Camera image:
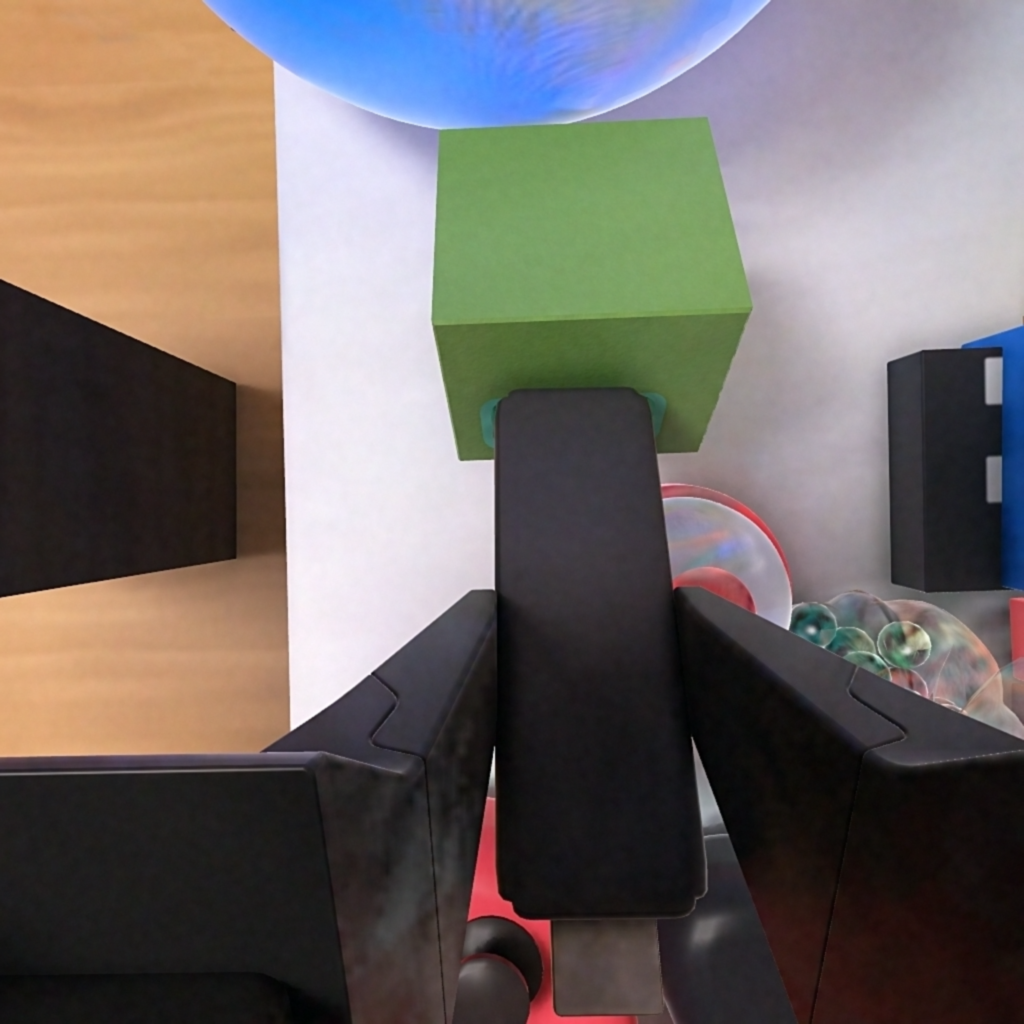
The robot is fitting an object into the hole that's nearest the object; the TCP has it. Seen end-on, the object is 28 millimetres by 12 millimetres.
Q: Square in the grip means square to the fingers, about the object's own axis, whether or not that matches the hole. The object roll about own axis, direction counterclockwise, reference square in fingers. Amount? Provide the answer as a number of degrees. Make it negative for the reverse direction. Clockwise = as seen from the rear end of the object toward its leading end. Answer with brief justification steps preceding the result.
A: Across its leading end, its midline runs from (506, 401) to (634, 399)
Square in the fingers, that would run from (506, 401) to (634, 398)
So it's rolled about 0°
Final answer: 0

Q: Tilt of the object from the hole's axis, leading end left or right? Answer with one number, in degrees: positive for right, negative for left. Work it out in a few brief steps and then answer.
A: Leading end at (570, 400)
50 mm back along its center line: (586, 669)
If it were straight, that would be at (590, 667)
The difference has a component of 3.8 px left
At about 6.58 px/mm, that's 3.8 / 6.58 = 0.6 mm
Its rear end leans asin(0.6 / 50) = 1° that way, so its leading end points right
Final answer: 1

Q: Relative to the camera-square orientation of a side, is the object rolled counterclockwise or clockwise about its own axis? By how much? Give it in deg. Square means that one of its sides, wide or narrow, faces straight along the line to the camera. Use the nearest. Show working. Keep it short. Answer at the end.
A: Across its leading end, its midline runs from (506, 401) to (634, 399)
Square to the camera, that would run from (507, 404) to (634, 395)
So it's rolled about 5° clockwise
Final answer: Clockwise, 5°

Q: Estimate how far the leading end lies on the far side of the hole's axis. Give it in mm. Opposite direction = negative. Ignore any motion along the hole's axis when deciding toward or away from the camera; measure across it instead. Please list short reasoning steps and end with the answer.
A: Leading end at (570, 400), hole at (571, 422)
Gap along the axis ≈ 1.6 mm
Pushed straight in, it lands at (569, 393)
Its miss has a component of 29.7 px to the near side
Scale that way ≈ 3.07 px/mm
Offset = 29.7 / 3.07 = 9.7 mm
Final answer: -9.7

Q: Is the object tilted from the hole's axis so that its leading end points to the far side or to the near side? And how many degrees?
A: Near side, 1°

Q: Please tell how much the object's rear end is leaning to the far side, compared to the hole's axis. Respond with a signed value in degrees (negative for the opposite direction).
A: 1

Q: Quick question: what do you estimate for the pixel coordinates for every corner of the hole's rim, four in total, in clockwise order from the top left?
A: (489, 402), (658, 395), (647, 441), (494, 447)

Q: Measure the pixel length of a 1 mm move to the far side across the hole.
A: 2.9

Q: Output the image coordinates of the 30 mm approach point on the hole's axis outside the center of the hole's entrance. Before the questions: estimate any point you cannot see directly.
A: (582, 562)

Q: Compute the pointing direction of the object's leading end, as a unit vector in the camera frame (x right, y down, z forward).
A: [-0.01, -0.90, 0.44]
